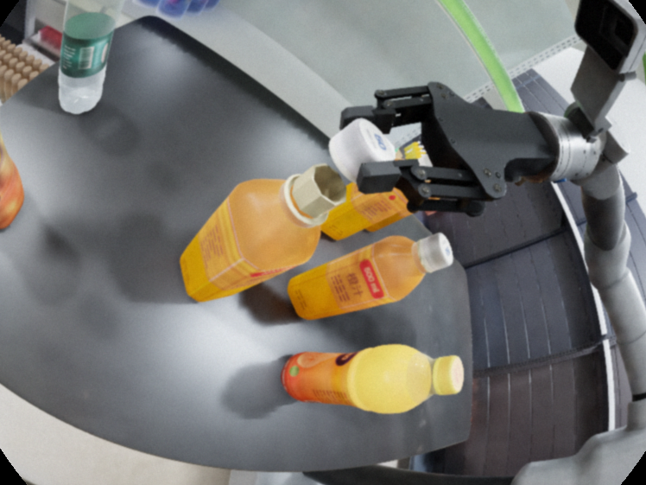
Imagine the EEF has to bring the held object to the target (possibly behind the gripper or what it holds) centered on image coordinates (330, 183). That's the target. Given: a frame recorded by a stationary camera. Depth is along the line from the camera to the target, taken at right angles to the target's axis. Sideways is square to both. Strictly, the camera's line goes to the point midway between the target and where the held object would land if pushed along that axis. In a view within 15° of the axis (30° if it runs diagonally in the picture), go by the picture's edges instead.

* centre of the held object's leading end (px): [349, 160]
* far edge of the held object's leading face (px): [360, 153]
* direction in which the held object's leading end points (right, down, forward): [-0.66, 0.35, 0.67]
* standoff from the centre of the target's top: 9 mm
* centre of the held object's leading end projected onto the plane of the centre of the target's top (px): [338, 168]
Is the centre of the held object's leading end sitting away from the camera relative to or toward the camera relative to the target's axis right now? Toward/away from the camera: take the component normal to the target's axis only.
away
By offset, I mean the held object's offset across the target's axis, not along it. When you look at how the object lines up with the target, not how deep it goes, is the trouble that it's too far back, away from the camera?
Yes
